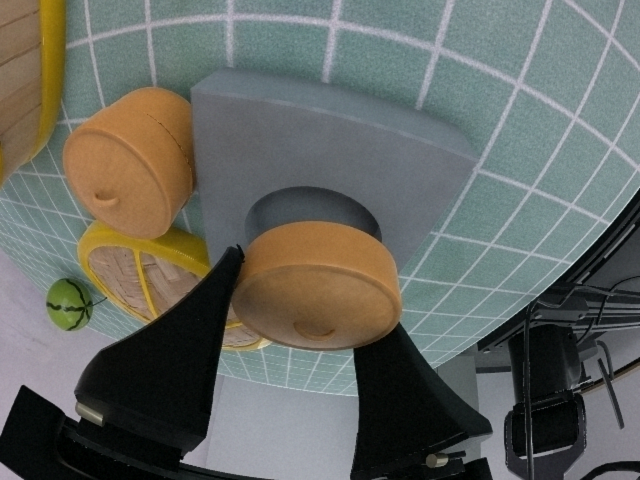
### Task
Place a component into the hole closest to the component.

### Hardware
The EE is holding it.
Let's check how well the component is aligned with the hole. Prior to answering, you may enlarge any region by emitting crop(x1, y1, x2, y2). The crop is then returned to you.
crop(170, 130, 430, 390)
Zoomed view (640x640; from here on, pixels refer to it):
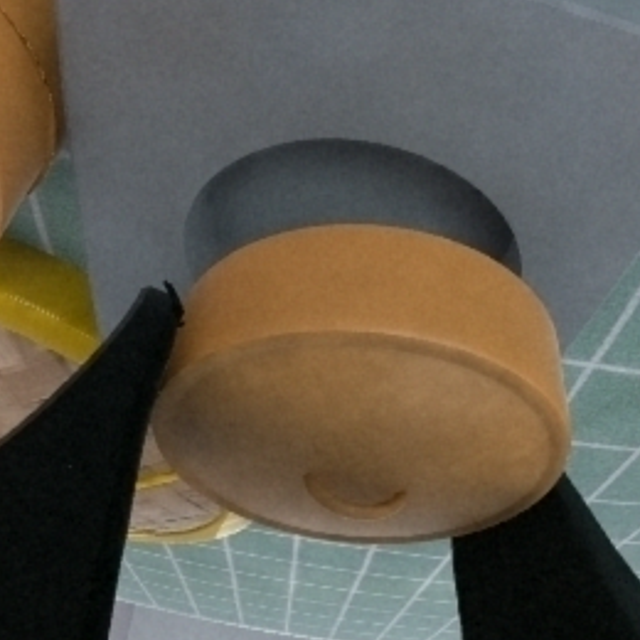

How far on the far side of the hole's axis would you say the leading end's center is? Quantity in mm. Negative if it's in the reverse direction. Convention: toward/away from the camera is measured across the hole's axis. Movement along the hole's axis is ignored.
-2.8

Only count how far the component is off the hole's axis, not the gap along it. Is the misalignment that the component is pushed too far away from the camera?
No

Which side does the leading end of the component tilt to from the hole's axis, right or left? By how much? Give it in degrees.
left, 2 degrees

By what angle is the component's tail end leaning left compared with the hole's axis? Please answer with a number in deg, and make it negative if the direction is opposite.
-2

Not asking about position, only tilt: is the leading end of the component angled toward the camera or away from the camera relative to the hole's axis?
away

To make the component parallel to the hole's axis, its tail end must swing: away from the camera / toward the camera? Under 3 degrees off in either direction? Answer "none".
away

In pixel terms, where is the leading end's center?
(365, 369)

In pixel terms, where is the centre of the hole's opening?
(349, 275)

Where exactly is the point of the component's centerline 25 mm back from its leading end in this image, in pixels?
(354, 510)

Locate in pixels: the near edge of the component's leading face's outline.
(390, 225)

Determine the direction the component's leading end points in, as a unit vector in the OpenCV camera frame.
[0.06, -0.70, 0.71]

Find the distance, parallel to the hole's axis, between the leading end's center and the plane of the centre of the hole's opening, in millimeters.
21.5 mm

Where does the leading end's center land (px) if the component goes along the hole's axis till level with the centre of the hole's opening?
(378, 269)

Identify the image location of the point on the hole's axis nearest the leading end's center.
(332, 373)

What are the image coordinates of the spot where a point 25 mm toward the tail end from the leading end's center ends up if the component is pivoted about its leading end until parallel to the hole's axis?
(346, 514)
